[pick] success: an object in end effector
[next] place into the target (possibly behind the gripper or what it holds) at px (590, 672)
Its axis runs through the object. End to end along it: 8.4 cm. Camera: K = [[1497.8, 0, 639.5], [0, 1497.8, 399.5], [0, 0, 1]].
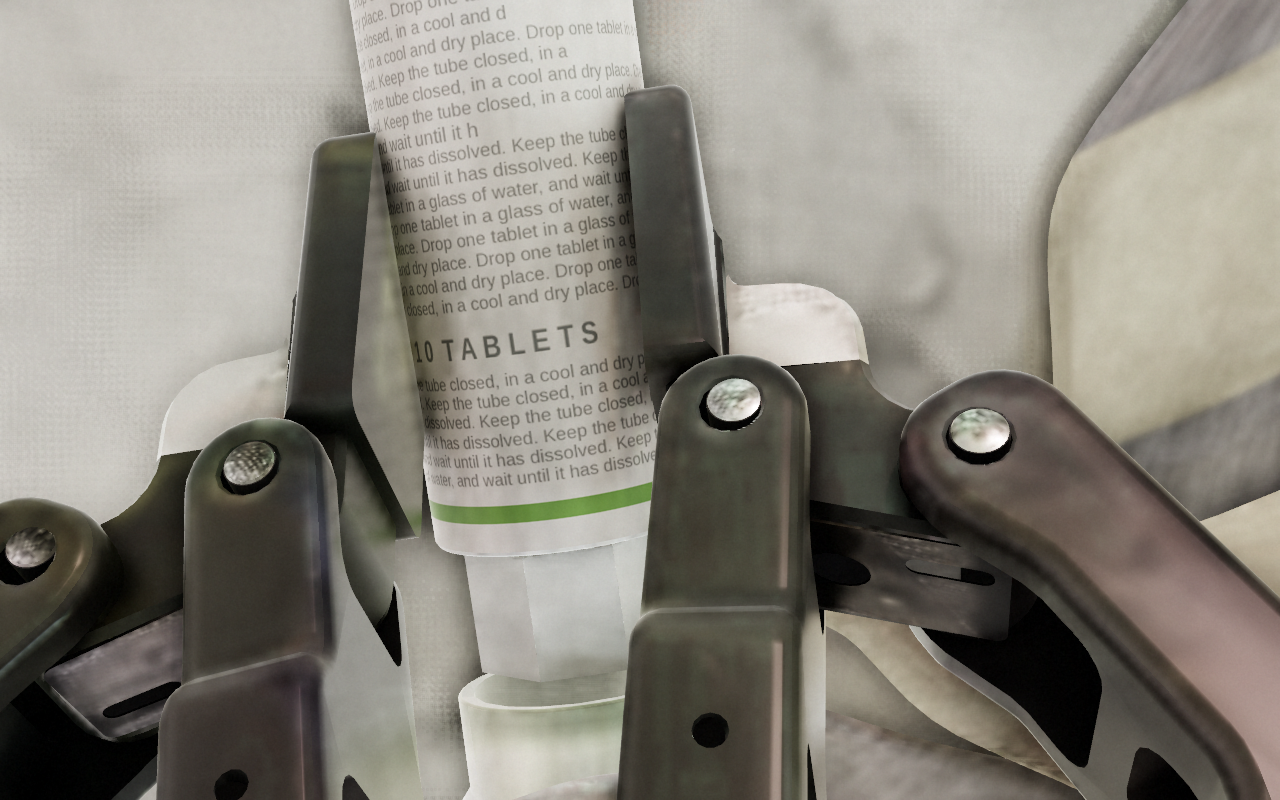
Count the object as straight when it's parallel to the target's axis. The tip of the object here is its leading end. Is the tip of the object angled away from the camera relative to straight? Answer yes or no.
yes
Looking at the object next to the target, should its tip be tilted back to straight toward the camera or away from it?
Its tip should be tilted back toward the camera.
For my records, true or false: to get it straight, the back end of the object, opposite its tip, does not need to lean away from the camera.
False
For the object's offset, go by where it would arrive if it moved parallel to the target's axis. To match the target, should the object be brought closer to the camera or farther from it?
Closer
